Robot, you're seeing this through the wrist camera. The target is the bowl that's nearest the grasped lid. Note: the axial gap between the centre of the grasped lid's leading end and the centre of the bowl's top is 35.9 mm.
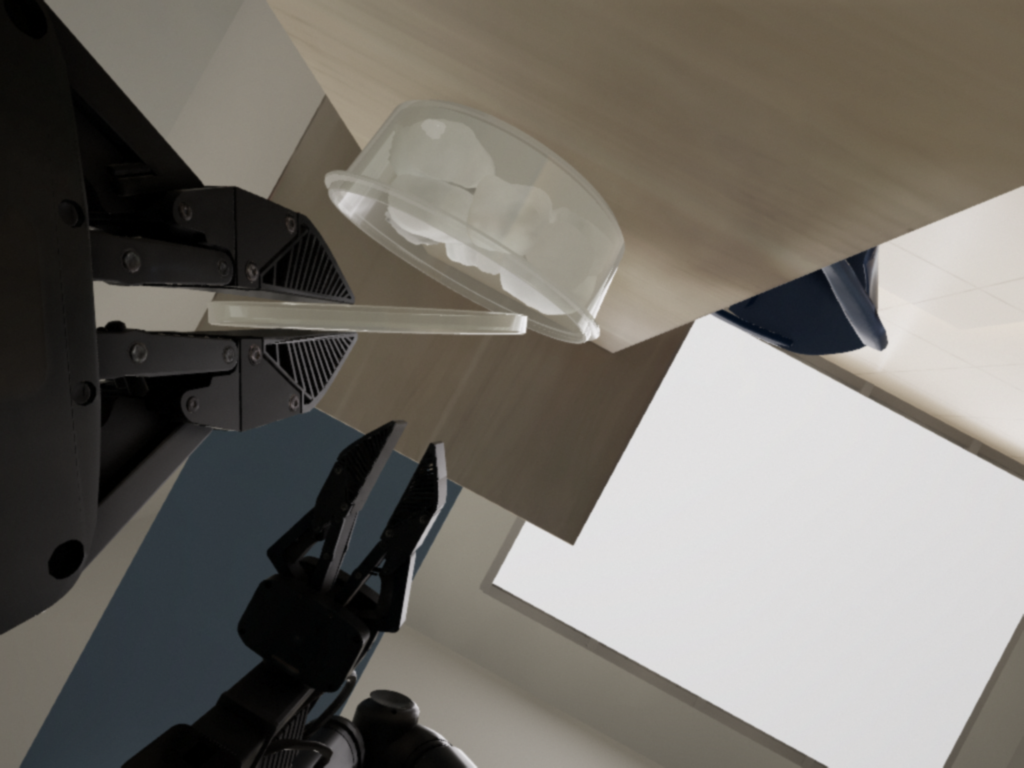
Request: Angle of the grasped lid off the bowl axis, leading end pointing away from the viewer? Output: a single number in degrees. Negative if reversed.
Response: -1
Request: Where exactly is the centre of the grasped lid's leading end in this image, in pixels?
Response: x=380, y=309
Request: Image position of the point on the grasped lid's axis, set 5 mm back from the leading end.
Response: x=379, y=319
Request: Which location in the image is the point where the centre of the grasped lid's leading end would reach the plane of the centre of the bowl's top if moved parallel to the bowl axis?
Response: x=412, y=250
